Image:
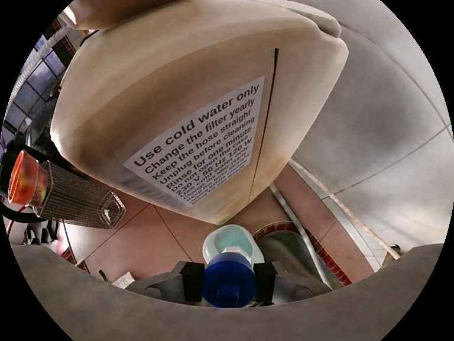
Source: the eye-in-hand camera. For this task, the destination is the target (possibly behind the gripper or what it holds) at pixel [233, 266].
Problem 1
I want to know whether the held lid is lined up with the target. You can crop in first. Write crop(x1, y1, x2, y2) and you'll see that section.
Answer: crop(170, 220, 270, 320)
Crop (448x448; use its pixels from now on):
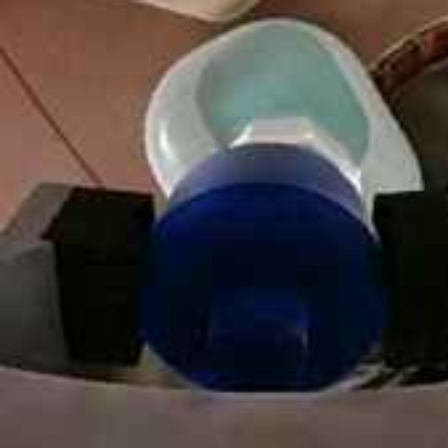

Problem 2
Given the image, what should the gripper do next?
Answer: Swing the held lid's rear end 3° up in the image, pivoting on its leading end. Shift the held lid 3 mm right and 4 mm up in the image. Then guide it straight on.
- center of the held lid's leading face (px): (265, 235)
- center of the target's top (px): (285, 206)
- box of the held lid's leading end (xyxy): [162, 141, 368, 322]
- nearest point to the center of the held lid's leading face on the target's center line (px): (285, 211)
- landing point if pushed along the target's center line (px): (265, 229)
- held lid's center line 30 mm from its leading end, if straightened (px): (258, 311)
